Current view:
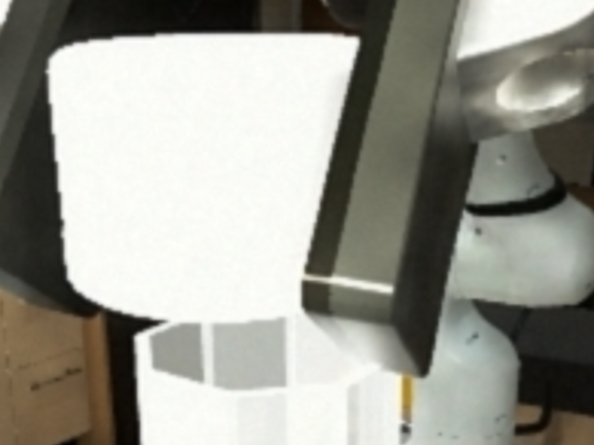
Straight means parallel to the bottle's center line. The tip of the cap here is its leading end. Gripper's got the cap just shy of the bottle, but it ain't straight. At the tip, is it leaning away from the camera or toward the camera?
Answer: Away
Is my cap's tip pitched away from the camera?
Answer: Yes.
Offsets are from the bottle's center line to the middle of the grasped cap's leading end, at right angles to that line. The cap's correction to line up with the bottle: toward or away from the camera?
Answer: Toward
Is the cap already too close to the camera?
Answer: No
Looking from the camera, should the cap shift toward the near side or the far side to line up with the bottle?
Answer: Near side
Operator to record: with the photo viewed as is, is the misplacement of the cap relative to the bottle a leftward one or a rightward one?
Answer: Leftward
